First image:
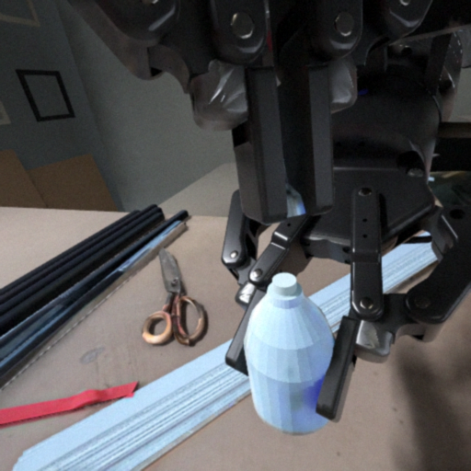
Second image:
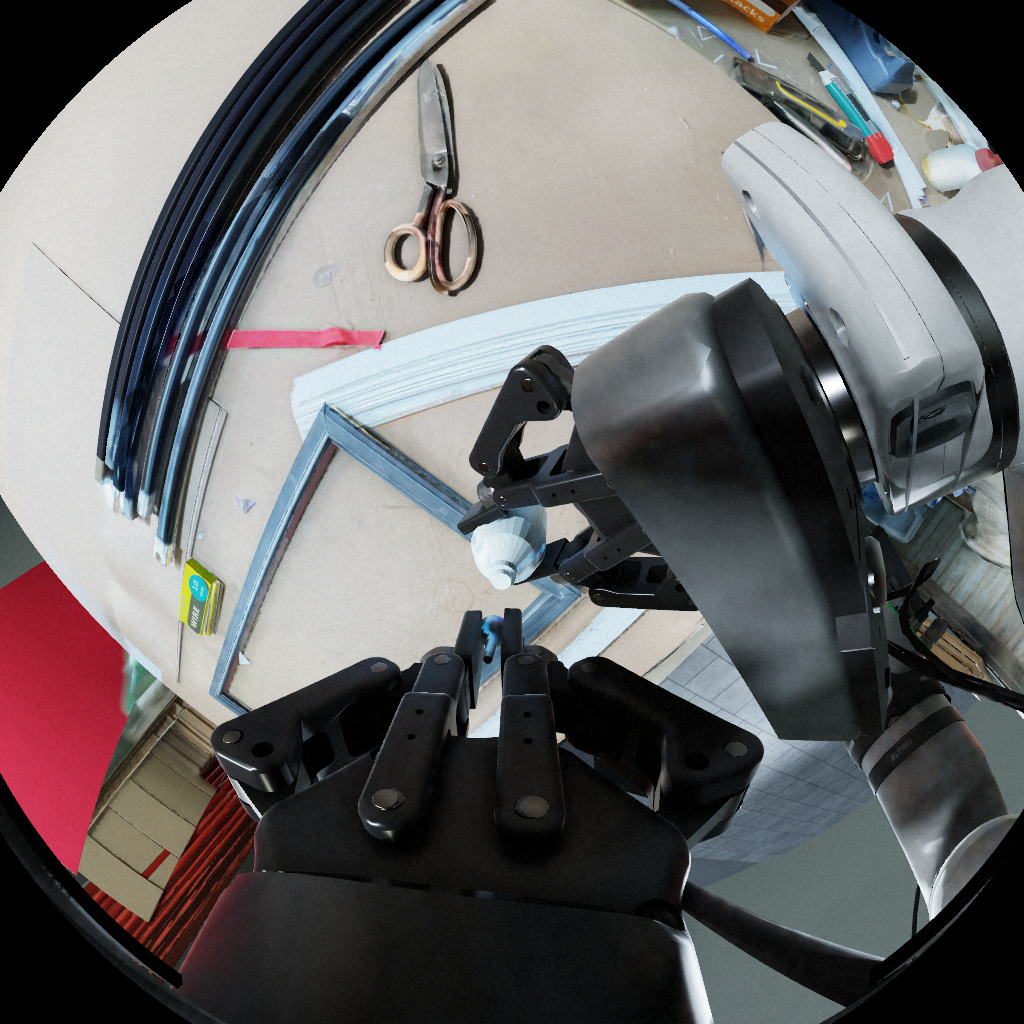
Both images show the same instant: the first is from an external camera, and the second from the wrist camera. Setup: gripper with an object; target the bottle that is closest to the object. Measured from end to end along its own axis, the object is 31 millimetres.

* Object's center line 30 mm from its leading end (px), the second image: (486, 656)
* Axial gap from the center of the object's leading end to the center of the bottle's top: 28.2 mm
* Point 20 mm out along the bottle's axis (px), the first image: (281, 232)

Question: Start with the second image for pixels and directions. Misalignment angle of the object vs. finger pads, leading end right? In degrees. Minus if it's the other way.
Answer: 0.9
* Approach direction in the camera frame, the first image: [0.12, 0.88, 0.45]
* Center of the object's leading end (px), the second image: (493, 630)

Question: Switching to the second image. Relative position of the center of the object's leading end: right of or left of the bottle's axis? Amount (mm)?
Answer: 0.0 mm

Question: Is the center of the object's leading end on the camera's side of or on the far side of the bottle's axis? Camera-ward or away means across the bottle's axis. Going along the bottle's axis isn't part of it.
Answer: Far side

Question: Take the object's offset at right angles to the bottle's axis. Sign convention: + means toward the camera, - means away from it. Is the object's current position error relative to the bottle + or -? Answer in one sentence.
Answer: The error is -.
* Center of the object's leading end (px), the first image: (285, 216)
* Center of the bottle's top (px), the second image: (501, 581)
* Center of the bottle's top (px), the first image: (284, 279)
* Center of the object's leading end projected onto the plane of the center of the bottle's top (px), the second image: (499, 591)

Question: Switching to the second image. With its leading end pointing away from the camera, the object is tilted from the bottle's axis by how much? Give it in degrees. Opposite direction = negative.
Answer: 21.9

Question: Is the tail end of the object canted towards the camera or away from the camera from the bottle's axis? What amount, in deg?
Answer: Towards, 21.9°
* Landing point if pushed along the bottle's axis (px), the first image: (288, 288)
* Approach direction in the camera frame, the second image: [0.06, -0.40, 0.92]

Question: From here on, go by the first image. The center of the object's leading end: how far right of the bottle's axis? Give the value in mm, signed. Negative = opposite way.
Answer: 1.4

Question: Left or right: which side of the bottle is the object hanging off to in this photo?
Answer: right
